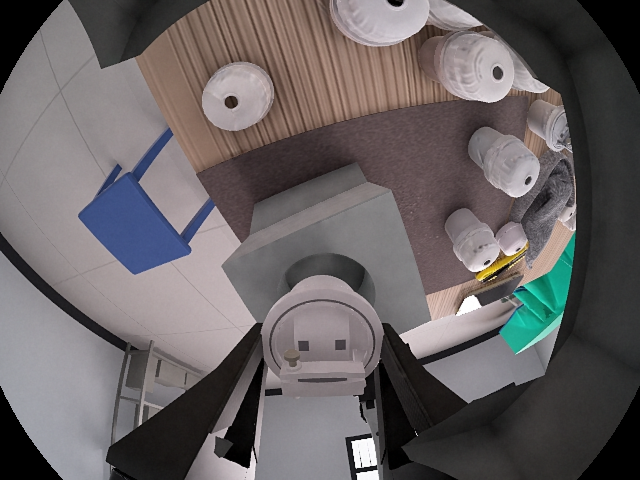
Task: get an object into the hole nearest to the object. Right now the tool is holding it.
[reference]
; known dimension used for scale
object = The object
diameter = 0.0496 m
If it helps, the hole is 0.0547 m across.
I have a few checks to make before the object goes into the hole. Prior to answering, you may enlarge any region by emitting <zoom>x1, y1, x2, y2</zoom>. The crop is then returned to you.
<zoom>150, 180, 430, 460</zoom>
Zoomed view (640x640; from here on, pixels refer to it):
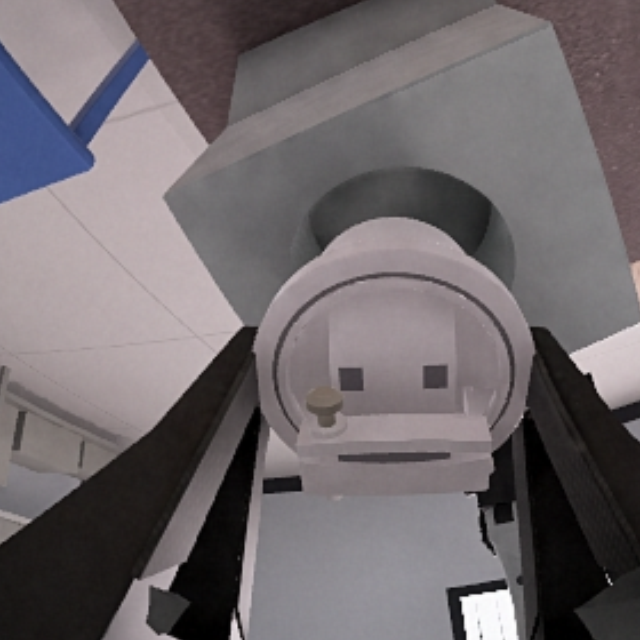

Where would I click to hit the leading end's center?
[393, 296]

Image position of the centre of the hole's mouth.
[403, 273]

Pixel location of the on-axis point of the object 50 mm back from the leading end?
[394, 423]

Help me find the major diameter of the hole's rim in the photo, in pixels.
226 px

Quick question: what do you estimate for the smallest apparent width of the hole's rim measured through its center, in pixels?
193 px

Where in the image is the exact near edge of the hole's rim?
[399, 166]

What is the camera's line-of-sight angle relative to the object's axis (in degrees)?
24 degrees

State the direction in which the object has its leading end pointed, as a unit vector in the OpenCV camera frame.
[0.01, -0.12, 0.99]

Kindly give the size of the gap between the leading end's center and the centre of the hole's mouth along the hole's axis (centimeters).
0.5 cm

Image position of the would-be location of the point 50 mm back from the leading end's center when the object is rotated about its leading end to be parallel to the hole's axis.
[396, 461]

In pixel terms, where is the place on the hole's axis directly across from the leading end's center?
[403, 284]

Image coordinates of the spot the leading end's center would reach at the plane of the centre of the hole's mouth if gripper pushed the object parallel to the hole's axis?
[393, 285]

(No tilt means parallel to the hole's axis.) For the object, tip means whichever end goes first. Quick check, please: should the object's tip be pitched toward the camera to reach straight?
Yes

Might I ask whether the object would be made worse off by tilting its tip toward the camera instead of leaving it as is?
No

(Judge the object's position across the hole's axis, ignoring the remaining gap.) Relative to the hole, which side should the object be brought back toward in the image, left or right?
Right

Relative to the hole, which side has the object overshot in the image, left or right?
Left

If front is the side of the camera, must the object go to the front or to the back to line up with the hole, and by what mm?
To the front, 3 mm.

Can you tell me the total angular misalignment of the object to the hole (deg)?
10 degrees
